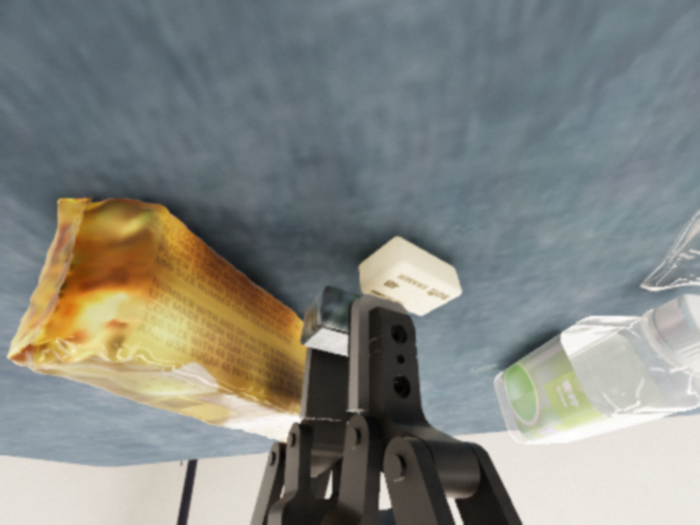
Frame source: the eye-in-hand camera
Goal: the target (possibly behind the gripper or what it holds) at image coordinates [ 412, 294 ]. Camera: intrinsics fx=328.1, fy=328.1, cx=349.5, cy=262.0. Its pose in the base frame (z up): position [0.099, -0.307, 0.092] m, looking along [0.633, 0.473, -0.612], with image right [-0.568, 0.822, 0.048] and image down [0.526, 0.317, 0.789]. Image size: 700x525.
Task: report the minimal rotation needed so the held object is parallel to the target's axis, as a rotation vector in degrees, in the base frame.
[-5, -9, 0]

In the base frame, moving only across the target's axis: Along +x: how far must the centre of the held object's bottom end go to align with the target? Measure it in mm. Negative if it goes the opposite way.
-11.0

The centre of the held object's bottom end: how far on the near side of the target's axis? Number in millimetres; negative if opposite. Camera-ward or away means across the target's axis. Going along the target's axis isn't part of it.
8.1

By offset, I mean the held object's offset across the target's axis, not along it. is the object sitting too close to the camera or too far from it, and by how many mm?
too close to the camera, 8.1 mm

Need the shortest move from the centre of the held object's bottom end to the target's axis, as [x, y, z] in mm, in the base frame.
[-11.0, 23.5, 0.0]

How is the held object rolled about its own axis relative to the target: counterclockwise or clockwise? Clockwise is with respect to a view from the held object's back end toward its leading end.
counterclockwise

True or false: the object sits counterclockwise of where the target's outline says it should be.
True.

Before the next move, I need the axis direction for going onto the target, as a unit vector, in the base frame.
[0.00, 0.00, -1.00]

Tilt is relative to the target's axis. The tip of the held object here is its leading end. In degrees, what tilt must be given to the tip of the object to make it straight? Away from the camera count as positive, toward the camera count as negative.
+3°

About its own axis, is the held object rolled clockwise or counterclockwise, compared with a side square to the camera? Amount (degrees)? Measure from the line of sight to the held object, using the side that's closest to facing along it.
clockwise, 22 deg

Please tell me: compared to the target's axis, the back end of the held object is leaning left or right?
left

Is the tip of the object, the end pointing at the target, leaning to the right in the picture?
Yes

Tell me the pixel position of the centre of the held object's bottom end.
(355, 308)

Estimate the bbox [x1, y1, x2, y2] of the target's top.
[359, 263, 464, 317]

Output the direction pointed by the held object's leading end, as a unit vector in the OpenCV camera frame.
[0.11, -0.83, 0.55]

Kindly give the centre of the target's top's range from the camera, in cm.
14.7 cm

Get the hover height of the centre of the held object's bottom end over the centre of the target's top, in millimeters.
8.3 mm

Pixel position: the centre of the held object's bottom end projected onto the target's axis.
(416, 310)
